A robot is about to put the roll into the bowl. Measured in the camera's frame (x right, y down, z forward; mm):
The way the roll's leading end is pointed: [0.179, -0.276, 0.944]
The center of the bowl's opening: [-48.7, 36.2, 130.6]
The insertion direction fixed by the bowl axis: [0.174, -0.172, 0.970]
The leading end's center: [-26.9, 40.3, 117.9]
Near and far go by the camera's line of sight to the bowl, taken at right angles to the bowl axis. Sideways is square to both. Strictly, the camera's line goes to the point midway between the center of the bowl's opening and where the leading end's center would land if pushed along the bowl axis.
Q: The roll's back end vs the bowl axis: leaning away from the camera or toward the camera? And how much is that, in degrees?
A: away, 4.7°

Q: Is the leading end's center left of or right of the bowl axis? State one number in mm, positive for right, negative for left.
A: +18.5

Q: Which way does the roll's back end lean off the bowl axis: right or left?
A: right
